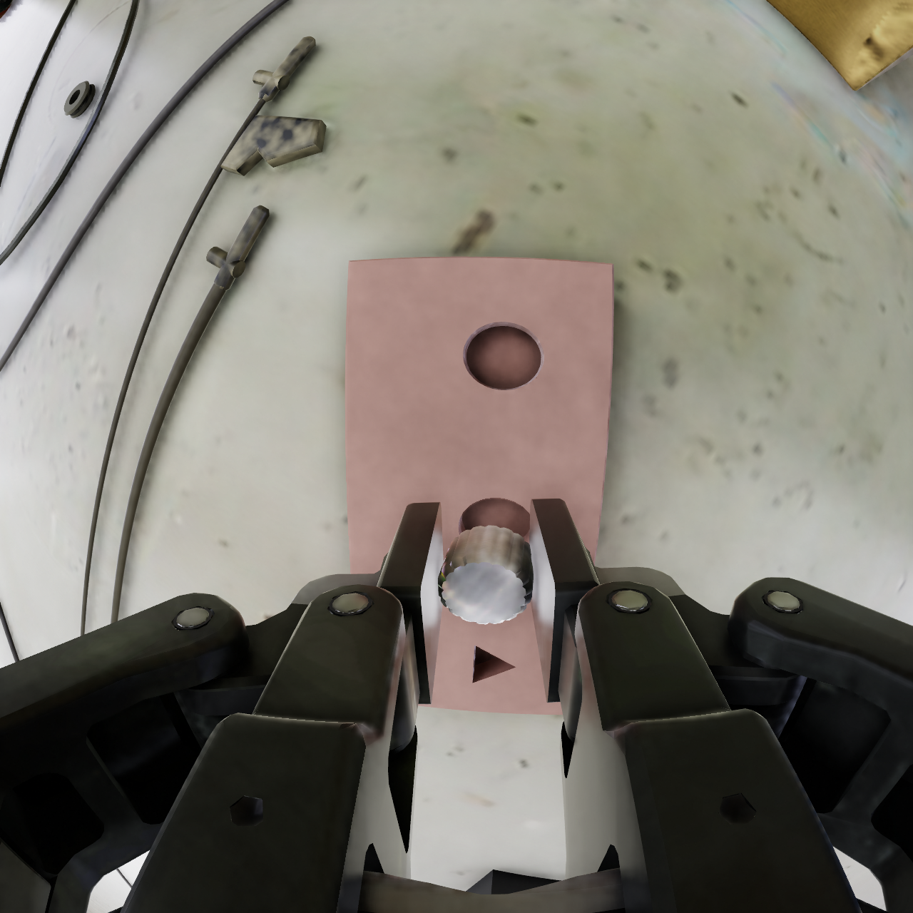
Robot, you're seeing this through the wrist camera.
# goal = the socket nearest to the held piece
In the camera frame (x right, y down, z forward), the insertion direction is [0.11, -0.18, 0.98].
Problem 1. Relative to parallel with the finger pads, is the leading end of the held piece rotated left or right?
Right
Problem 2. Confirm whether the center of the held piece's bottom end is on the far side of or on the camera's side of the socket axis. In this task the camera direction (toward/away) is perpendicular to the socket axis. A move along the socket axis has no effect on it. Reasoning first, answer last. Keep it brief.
Leading end at (490, 559), socket at (496, 528)
Gap along the axis ≈ 25.0 mm
Pushed straight in, it lands at (494, 522)
Its miss has a component of 6.2 px towards the camera
Scale that way ≈ 3.52 px/mm
Offset = 6.2 / 3.52 = 1.8 mm
=> Camera's side
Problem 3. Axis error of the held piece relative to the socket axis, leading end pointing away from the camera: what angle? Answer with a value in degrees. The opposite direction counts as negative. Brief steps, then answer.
If it were straight, the held piece would be seen about 24° from end-on
It's seen about 24° from end-on
Its back end leans 24 - 24 = 0°
=> 0
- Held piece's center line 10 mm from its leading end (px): (487, 580)
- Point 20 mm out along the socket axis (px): (494, 558)
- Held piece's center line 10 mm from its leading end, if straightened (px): (488, 580)
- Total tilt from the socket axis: 1 degree
